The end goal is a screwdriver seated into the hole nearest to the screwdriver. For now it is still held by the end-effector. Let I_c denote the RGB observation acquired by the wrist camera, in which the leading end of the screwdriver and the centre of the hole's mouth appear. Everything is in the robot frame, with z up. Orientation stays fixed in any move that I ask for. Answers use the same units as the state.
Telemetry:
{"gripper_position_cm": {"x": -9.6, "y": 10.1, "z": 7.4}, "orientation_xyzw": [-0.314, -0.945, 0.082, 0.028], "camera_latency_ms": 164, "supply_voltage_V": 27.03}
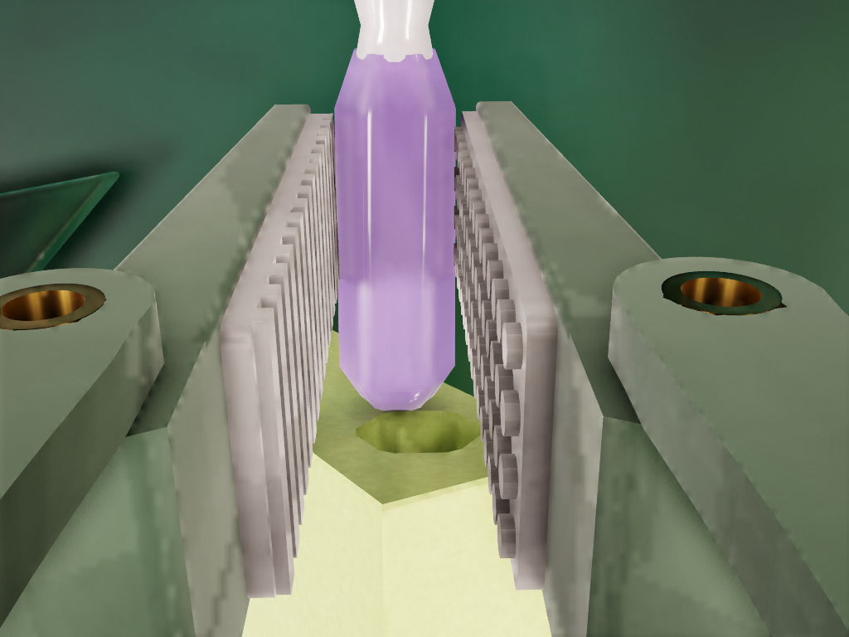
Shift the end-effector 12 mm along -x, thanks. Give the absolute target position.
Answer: {"x": -10.8, "y": 10.1, "z": 7.4}
